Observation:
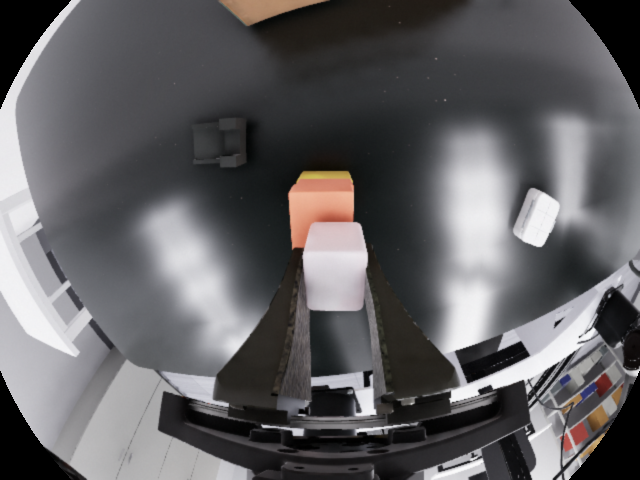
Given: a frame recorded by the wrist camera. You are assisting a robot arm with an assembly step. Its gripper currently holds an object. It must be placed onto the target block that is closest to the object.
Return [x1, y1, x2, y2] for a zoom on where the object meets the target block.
[250, 120, 430, 300]
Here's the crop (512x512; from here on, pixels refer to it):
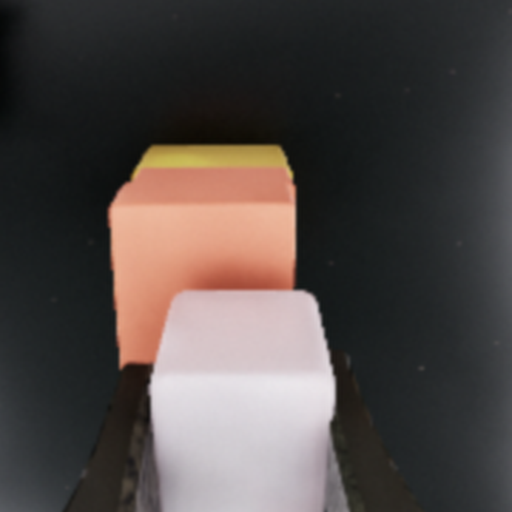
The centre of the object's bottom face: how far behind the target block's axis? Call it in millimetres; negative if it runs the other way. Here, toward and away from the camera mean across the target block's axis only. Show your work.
Leading end at [243, 367], target block at [203, 294]
Gap along the axis ≈ 2.7 mm
Pushed straight on, it lands at [243, 361]
Its miss has a component of 65.5 px away from the viewer
Scale that way ≈ 4.81 px/mm
Offset = 65.5 / 4.81 = 13.6 mm
Answer: 13.6
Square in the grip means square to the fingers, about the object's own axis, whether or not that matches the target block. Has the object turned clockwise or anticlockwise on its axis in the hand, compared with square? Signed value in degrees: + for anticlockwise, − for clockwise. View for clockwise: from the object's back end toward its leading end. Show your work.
Across its leading end, its midline runs from [174, 367] to [313, 367]
Square in the fingers, that would run from [175, 373] to [313, 362]
So it's rolled about 5° clockwise
Answer: -5
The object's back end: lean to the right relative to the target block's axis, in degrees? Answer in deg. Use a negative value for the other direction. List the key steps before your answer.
Leading end at [243, 367]
30 mm back along its center line: [242, 463]
If it were straight, that would be at [246, 463]
The difference has a component of 4.4 px to the left
At about 6.63 px/mm, that's 4.4 / 6.63 = 0.7 mm
Its back end leans asin(0.7 / 30) = 1° that way, so its leading end points to the right
Answer: -1
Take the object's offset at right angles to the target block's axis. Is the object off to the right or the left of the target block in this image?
The right
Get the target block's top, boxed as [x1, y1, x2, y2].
[107, 201, 297, 378]
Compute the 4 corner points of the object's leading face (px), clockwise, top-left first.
[170, 288], [317, 288], [309, 438], [178, 437]
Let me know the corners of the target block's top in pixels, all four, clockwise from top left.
[107, 202], [297, 201], [290, 378], [120, 377]
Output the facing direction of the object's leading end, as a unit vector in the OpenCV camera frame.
[0.07, -0.45, 0.89]
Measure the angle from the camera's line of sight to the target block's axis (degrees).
23 degrees
